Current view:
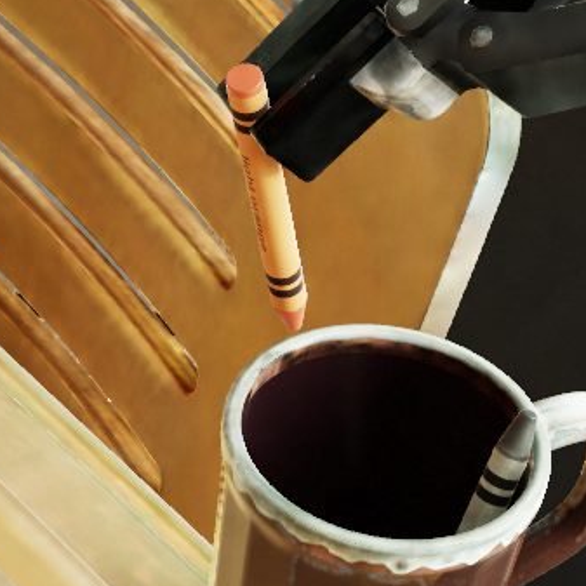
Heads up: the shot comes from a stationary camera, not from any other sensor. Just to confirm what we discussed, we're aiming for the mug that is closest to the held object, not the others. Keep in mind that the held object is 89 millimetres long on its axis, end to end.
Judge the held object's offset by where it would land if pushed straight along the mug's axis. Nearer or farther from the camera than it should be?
farther
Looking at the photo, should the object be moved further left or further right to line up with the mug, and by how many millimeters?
Further right, 25.5 mm
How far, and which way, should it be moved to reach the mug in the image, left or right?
25.5 mm right
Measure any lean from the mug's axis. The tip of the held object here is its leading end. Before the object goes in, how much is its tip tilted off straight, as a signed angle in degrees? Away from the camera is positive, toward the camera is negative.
+15°
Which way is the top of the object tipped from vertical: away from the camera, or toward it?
toward
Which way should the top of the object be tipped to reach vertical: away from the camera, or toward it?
away
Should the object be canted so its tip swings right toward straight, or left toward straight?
Left
